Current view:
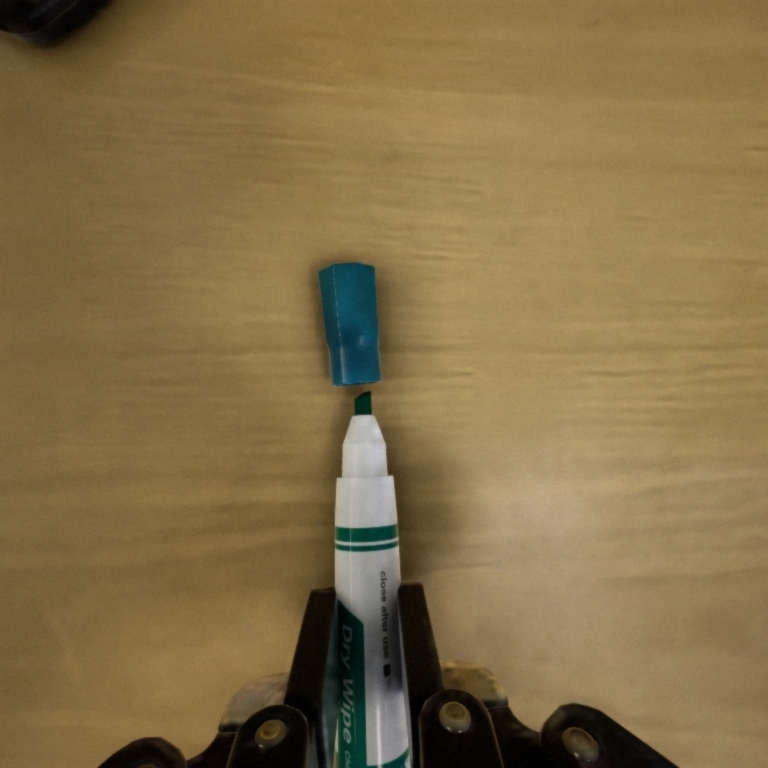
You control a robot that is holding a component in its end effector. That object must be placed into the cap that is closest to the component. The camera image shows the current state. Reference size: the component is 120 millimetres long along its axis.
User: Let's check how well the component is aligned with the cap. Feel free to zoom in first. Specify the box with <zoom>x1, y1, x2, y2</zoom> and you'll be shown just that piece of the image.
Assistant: <zoom>290, 350, 420, 480</zoom>
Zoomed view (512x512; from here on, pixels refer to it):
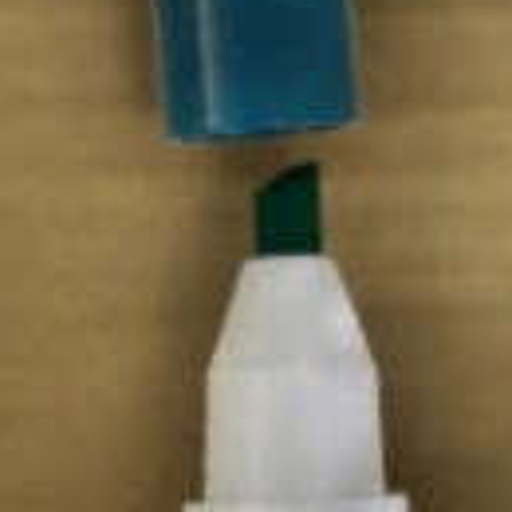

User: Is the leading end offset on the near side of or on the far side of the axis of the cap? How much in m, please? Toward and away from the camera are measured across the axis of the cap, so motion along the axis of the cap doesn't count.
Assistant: Unclear from this view: probably between 0.0150 m to the near side and 0.0140 m to the far side. I'd look again from closer, or from another side.

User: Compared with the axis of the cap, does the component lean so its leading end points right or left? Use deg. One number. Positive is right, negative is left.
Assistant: 3

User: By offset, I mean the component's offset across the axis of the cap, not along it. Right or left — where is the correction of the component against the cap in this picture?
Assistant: Left

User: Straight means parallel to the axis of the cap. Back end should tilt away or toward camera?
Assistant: away

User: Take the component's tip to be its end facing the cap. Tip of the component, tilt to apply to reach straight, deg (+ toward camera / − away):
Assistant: 9°
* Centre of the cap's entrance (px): [264, 133]
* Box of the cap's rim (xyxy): [175, 124, 351, 141]
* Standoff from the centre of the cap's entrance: 0.0022 m
